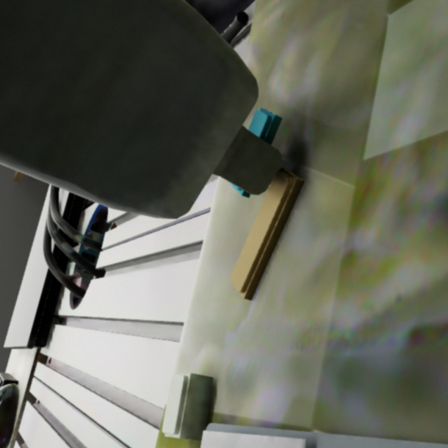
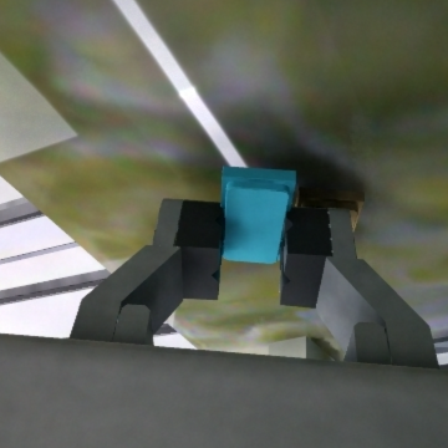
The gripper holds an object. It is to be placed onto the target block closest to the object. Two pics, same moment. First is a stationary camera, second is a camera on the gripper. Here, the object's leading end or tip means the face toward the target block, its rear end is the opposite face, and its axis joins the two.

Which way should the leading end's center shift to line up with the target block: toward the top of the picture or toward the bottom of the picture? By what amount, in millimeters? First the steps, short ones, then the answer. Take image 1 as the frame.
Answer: Leading end at (258, 153), target block at (258, 231)
Gap along the axis ≈ 4.1 mm
Pushed straight on, it lands at (268, 157)
Its miss has a component of 72.4 px toward the top of the picture
Scale that way ≈ 2.69 px/mm
Offset = 72.4 / 2.69 = 26.9 mm
Final answer: down, 26.9 mm
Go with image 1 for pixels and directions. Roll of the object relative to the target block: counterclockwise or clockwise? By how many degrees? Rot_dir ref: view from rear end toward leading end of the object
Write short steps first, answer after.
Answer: Across its leading end, its midline runs from (242, 192) to (275, 114)
Matched to the target block, that would run from (242, 192) to (275, 114)
So it's rolled about 0°
Final answer: 0°
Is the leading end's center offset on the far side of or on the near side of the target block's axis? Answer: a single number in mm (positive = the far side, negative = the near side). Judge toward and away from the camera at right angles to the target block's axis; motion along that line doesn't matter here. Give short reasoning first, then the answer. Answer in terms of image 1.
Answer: Image 1: leading end at (258, 153), target block at (258, 231)
Image 2: leading end at (254, 211), target block at (316, 258)
Let g be the gap along the axis, d the offset away from image 1's camera, and s the offset downward in image 1
s ≈ -26.9 mm
In image 1 it looks 9.0 mm out along the axis: 0.91 g + 0.42 d + 0.03 s = 9.0
In image 2 it looks -14.3 mm across the axis (right is positive): -1.0 d = -14.3
Solving: g = 4.2 mm, d = 14.3 mm
Final answer: +14.3
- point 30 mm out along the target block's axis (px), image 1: (182, 205)
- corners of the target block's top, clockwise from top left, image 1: (276, 168), (290, 178), (239, 294), (228, 278)
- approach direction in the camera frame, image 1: [0.85, 0.26, 0.46]
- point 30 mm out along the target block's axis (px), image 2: (318, 363)
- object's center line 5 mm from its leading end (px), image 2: (253, 228)
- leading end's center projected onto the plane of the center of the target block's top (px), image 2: (255, 198)
